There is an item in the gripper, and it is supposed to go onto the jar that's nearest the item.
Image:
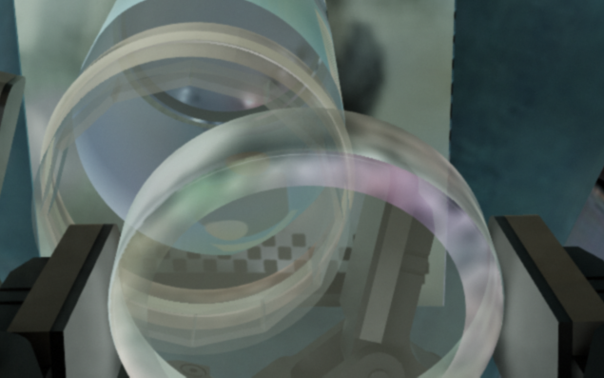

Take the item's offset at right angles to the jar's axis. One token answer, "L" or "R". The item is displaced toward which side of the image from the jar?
R
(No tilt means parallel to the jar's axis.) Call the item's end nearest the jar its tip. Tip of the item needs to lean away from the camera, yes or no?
Yes
